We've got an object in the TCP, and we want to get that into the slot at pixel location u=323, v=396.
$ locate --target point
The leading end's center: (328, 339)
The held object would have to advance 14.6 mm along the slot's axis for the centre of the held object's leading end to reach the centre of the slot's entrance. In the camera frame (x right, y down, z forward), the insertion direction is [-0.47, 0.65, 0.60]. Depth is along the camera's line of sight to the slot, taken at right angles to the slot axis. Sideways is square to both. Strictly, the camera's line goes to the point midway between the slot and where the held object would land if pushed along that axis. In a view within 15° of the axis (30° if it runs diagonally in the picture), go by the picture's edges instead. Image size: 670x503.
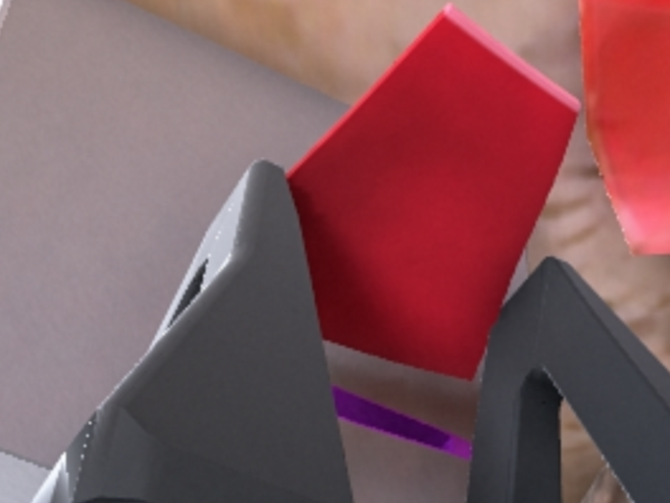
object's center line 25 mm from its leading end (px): (411, 204)
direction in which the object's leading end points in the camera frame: [-0.39, 0.75, 0.53]
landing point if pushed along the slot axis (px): (275, 395)
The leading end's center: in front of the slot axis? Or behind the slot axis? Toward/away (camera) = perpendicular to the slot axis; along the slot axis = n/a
in front
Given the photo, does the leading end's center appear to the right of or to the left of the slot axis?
left
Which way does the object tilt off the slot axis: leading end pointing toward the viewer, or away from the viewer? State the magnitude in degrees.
toward, 3 degrees
